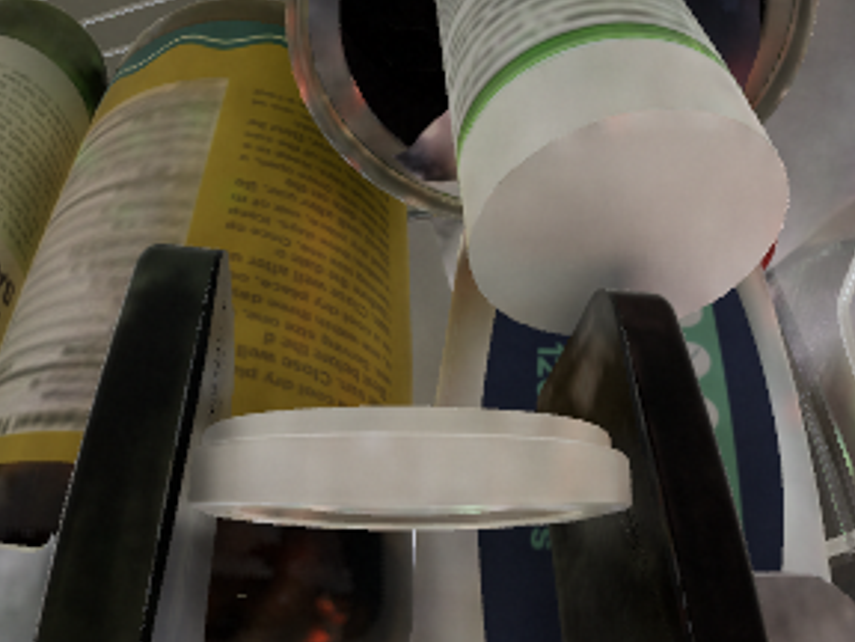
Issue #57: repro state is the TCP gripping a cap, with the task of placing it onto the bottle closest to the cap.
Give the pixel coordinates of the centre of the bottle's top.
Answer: [635, 242]
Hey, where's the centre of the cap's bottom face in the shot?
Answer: [406, 448]
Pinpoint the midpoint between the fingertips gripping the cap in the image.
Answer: [399, 327]
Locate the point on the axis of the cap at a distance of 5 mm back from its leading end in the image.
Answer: [405, 511]
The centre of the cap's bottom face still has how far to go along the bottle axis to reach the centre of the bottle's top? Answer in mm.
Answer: 14.7 mm
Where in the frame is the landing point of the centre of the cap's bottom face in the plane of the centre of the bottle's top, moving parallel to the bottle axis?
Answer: [403, 299]
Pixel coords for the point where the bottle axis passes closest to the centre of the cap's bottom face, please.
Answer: [677, 390]
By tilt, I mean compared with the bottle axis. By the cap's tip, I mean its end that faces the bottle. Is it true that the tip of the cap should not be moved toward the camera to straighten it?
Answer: Yes
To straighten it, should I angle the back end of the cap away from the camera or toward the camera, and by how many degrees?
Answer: Toward the camera, 15.6 degrees
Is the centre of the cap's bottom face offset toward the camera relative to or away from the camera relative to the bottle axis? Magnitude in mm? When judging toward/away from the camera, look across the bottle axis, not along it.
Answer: Away, 2.5 mm
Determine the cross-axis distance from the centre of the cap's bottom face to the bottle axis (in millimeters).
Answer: 21.2 mm
